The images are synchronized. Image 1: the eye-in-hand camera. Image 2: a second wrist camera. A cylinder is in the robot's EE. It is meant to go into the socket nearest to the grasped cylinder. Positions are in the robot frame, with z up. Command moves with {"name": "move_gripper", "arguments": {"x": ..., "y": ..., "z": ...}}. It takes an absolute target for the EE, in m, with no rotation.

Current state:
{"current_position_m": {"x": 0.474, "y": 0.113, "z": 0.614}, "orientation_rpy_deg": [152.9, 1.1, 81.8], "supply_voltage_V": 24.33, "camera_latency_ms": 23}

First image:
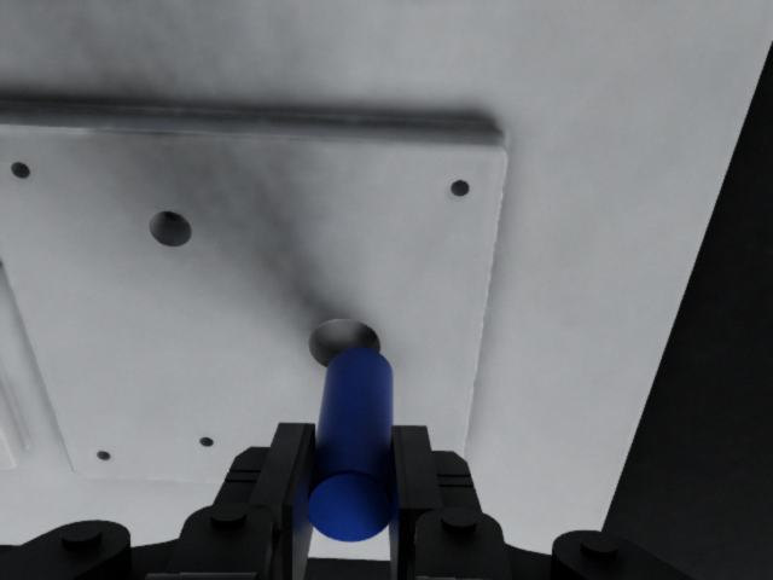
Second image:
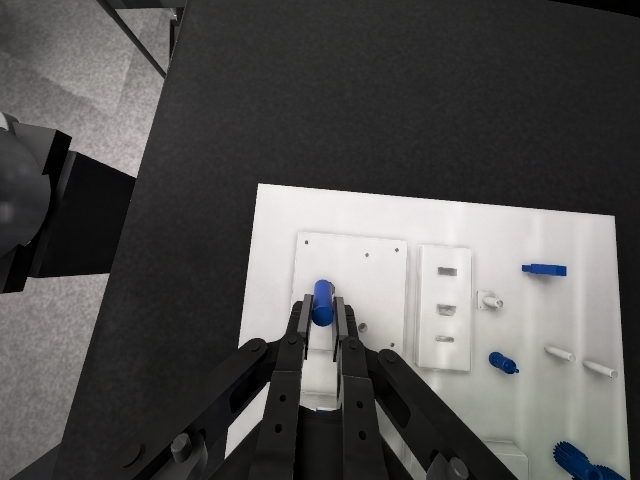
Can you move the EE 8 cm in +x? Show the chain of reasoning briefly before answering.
Now at {"x": 0.474, "y": 0.113, "z": 0.614}
Move by {"x": 0.080, "y": 0.000, "z": 0.000}
x: 0.474 + 0.080 = 0.554
y: 0.113 + 0.000 = 0.113
z: 0.614 + 0.000 = 0.614
=> {"name": "move_gripper", "arguments": {"x": 0.554, "y": 0.113, "z": 0.614}}
